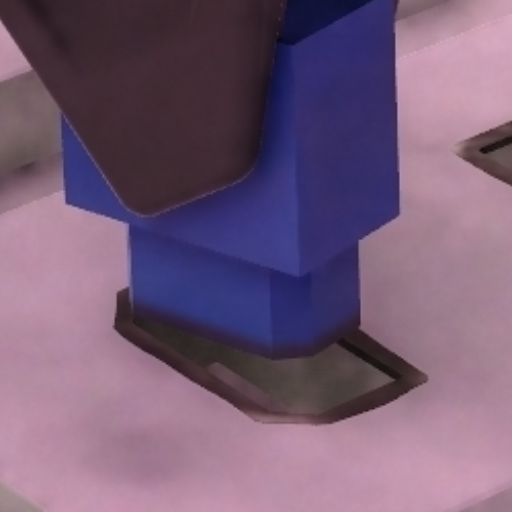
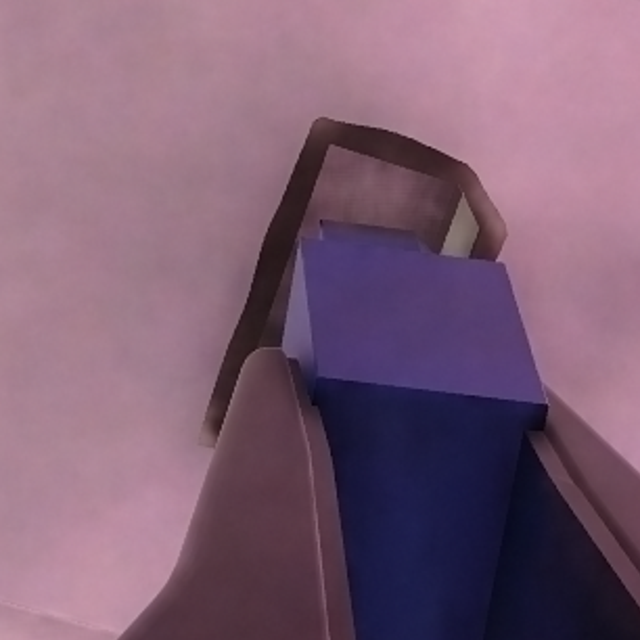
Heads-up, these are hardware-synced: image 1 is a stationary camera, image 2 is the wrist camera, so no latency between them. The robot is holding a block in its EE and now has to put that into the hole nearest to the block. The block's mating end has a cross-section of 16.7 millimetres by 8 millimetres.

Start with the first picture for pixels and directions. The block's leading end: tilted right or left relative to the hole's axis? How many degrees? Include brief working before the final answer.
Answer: Leading end at (235, 317)
10 mm back along its center line: (231, 191)
If it were straight, that would be at (243, 197)
The difference has a component of 12.5 px left
At about 14.08 px/mm, that's 12.5 / 14.08 = 0.9 mm
Its tail end leans asin(0.9 / 10) = 5° that way, so its leading end points right
Answer: right, 5 degrees
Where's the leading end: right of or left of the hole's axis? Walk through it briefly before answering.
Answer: Leading end at (235, 317), hole at (257, 343)
Gap along the axis ≈ 1.6 mm
Pushed straight in, it lands at (234, 335)
Its miss has a component of 22.7 px left
Scale that way ≈ 13.88 px/mm
Offset = 22.7 / 13.88 = 1.6 mm
Answer: left
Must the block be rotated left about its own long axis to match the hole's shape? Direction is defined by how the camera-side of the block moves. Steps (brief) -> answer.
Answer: Across its leading end, its midline runs from (144, 288) to (328, 346)
Matched to the hole, that would run from (159, 280) to (314, 354)
So it's rolled about 11° right
Answer: yes
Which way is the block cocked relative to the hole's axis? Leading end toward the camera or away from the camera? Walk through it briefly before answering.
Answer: If it were straight, the block would be seen about 59° from end-on
It's seen about 63° from end-on
Its tail end leans 63 - 59 = 4° away from the camera, so its leading end points toward the camera
Answer: toward
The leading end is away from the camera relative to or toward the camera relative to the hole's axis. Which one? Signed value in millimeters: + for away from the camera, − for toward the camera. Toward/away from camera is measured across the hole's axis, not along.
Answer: 0.8
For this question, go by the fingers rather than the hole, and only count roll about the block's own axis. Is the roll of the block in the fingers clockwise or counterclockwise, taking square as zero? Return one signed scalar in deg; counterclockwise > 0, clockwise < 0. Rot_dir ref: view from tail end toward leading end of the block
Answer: -1
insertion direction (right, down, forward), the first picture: [-0.06, 0.85, 0.52]
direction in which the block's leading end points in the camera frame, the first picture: [0.02, 0.89, 0.46]
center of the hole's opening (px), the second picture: (359, 313)
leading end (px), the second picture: (362, 349)
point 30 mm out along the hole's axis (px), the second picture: (419, 501)
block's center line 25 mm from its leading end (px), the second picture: (396, 557)
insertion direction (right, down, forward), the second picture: [-0.08, -0.29, 0.95]
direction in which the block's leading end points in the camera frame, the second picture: [-0.05, -0.40, 0.92]
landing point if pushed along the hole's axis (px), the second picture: (359, 341)
